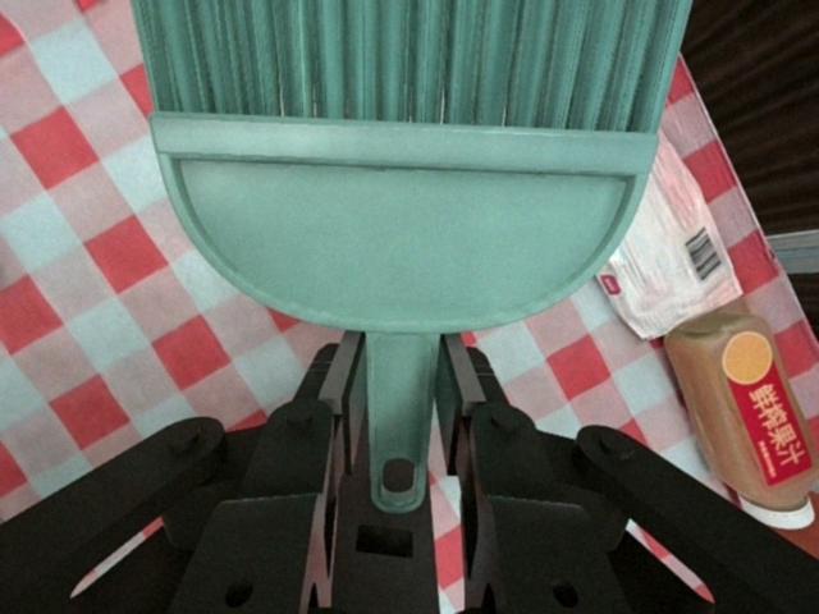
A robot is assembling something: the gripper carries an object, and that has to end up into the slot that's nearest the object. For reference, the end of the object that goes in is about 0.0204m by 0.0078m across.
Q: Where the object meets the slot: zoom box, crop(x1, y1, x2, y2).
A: crop(310, 364, 560, 614)
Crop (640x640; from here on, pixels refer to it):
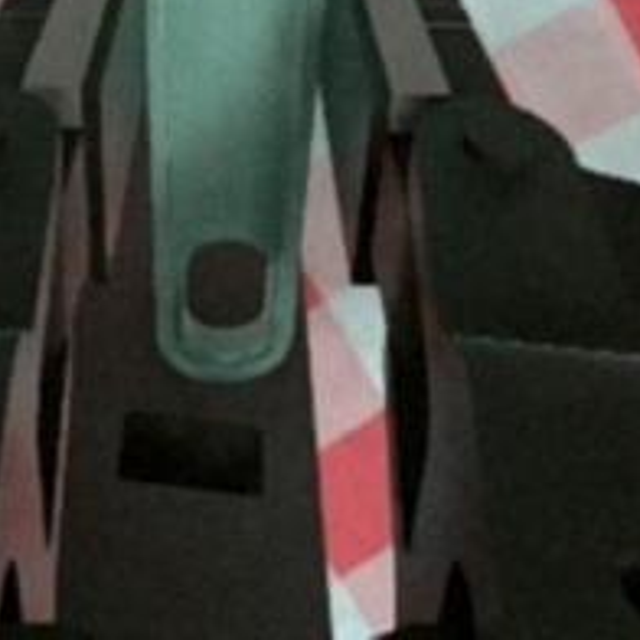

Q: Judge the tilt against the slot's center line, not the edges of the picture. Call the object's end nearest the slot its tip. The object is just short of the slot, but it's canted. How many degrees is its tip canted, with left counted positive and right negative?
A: -10°

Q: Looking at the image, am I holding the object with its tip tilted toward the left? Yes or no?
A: No

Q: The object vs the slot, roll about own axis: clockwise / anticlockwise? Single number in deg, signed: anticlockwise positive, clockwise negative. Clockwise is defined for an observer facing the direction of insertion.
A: 0

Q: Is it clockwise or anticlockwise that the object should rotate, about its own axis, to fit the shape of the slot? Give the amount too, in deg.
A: 0°
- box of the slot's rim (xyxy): [115, 407, 264, 498]
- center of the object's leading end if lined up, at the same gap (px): (219, 355)
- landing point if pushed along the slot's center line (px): (196, 456)
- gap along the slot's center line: 23 mm
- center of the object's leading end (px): (223, 360)
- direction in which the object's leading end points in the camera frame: [-0.04, 0.93, 0.36]
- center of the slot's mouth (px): (192, 451)

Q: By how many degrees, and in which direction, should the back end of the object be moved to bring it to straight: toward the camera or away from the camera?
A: 2°, away from the camera
